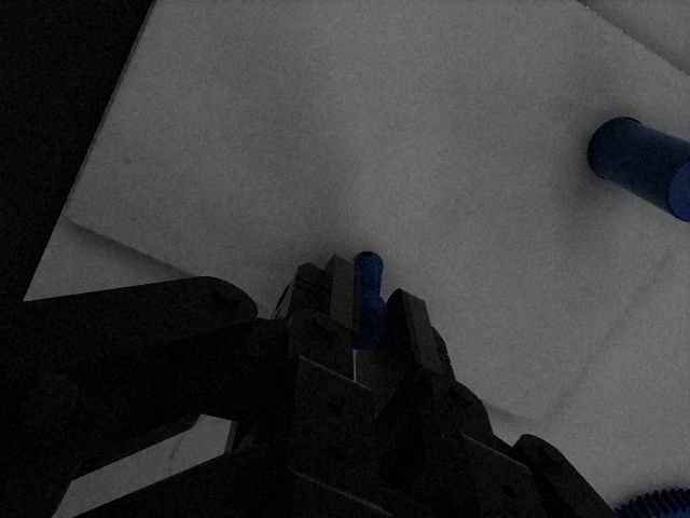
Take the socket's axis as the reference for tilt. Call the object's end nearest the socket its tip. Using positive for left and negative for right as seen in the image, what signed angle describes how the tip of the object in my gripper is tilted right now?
-14°
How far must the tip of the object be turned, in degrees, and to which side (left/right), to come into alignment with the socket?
14 degrees, left
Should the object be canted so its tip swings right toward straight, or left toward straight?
Left
